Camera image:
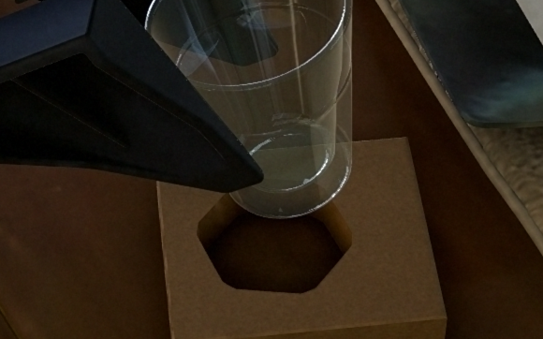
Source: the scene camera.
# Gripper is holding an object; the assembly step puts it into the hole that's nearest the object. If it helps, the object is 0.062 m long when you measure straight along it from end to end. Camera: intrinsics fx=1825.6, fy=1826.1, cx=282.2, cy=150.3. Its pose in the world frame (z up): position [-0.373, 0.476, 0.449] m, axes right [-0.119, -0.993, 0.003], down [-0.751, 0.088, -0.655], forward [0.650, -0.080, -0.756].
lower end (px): [289, 172]
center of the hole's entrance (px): [274, 234]
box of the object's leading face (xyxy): [227, 125, 352, 221]
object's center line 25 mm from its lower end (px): [273, 111]
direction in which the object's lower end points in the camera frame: [0.18, 0.66, 0.73]
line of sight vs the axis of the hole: 38°
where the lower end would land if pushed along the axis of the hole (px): [288, 244]

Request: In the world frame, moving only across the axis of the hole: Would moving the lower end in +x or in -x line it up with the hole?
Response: +x

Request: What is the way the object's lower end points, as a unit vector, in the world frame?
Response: [-0.04, -0.18, -0.98]

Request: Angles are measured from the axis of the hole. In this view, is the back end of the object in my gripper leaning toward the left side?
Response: Yes

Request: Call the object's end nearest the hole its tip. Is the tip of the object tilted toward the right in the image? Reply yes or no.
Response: yes

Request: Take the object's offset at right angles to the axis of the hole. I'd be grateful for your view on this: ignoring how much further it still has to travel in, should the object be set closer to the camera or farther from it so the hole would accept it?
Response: farther

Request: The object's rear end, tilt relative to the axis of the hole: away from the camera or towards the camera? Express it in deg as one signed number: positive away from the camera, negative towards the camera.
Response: 1

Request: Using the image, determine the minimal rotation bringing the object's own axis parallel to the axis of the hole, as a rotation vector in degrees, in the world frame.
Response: [10, -2, 0]

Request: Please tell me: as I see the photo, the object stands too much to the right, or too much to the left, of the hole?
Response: Too much to the right
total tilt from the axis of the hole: 10°
